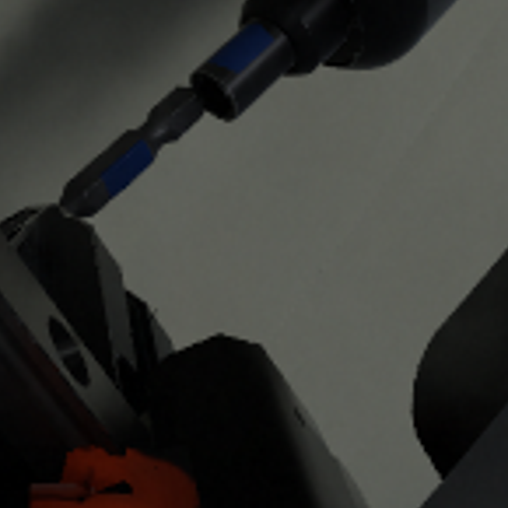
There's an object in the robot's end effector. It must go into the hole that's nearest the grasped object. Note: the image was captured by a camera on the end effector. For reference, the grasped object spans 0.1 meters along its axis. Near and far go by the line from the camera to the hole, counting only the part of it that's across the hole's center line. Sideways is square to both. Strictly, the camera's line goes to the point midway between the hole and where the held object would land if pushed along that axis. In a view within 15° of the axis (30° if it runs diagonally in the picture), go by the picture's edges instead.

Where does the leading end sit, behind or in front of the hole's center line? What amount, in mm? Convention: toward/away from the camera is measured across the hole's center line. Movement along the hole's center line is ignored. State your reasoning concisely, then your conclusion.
Leading end at (192, 99), hole at (213, 97)
Gap along the axis ≈ 0.7 mm
Pushed straight in, it lands at (195, 97)
Its miss has a component of 13.2 px away from the viewer
Scale that way ≈ 2.91 px/mm
Offset = 13.2 / 2.91 = 4.5 mm
Answer: behind, 4.5 mm

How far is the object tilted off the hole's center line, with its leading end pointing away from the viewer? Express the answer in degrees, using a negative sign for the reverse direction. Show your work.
If it were straight, the object would be seen about 63° from end-on
It's seen about 64° from end-on
Its rear end leans 64 - 63 = 1° away from the viewer, so its leading end points toward the viewer
Answer: -1

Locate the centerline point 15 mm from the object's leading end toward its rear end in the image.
(128, 156)
